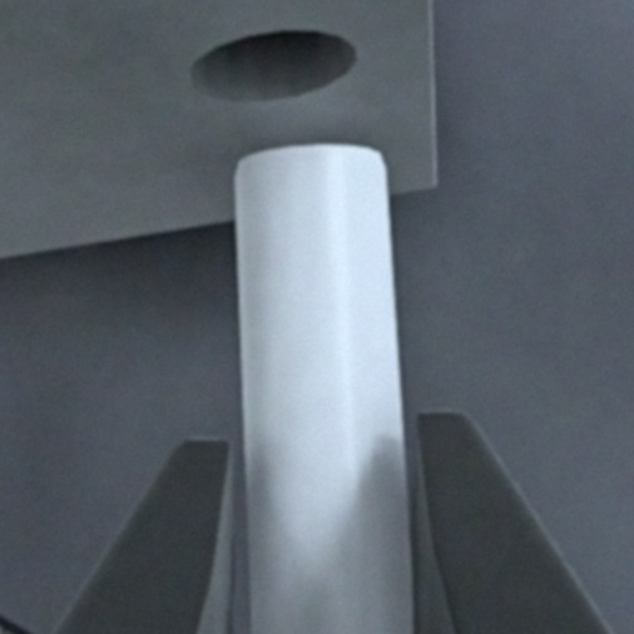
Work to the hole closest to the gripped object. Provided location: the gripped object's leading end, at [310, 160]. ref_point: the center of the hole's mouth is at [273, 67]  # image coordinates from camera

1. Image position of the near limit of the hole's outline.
[267, 31]

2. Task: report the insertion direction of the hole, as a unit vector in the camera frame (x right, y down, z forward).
[-0.14, -0.86, 0.49]

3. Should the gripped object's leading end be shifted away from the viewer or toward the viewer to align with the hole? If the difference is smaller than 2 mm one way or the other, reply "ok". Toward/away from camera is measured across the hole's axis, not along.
toward

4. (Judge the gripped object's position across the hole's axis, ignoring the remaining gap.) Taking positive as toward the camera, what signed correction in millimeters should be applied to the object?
+9.3 mm

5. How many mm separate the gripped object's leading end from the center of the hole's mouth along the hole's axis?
2.6 mm

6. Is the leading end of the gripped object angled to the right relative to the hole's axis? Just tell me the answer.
yes

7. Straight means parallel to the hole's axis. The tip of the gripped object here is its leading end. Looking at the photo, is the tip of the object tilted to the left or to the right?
To the right.

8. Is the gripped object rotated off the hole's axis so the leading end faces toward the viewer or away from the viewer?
toward

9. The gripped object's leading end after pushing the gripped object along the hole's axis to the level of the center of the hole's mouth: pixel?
[304, 121]

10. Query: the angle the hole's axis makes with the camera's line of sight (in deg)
66

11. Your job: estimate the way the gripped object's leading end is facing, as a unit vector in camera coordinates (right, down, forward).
[-0.05, -0.94, 0.35]

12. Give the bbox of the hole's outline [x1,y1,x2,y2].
[188, 30, 356, 101]

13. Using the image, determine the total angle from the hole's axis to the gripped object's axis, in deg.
11
